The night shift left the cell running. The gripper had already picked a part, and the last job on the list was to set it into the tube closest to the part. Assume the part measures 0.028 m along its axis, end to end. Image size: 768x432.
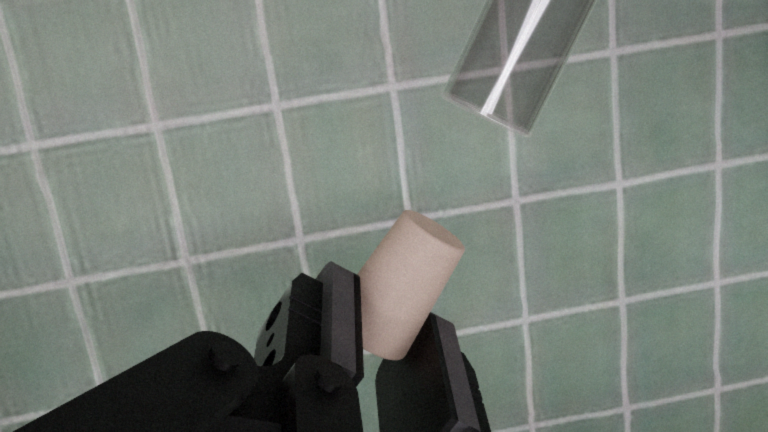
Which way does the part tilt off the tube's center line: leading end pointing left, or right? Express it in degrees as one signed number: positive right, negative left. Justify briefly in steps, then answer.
Leading end at (435, 228)
20 mm back along its center line: (385, 305)
If it were straight, that would be at (395, 311)
The difference has a component of 11.4 px left
At about 4.65 px/mm, that's 11.4 / 4.65 = 2.5 mm
Its rear end leans asin(2.5 / 20) = 7° that way, so its leading end points right
=> 7
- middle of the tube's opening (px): (484, 117)
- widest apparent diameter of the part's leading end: 74 px
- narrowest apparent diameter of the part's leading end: 14 px
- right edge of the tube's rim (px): (524, 135)
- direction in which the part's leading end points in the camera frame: [0.52, -0.83, -0.21]
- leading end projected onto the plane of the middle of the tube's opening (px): (488, 118)
